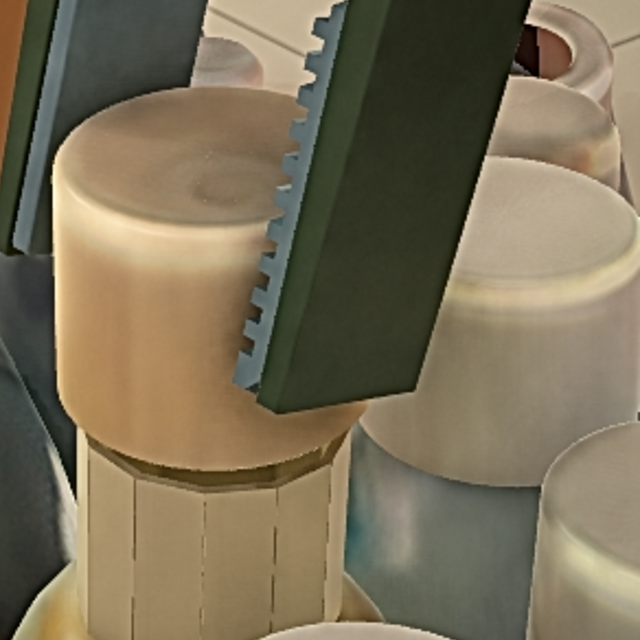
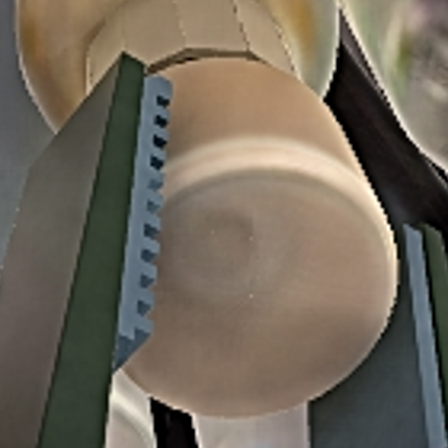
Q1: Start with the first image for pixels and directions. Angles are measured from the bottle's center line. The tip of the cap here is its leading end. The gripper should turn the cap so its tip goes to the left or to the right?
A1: So the tip goes to the left.
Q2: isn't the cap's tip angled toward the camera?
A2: no
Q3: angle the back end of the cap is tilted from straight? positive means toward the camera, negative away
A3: +2°
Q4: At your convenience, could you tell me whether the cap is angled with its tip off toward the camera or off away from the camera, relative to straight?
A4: Away
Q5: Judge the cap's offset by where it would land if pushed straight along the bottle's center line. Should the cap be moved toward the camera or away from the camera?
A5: toward the camera
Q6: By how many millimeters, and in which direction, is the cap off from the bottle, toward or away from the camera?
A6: 3.3 mm away from the camera
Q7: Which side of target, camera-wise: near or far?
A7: Far.
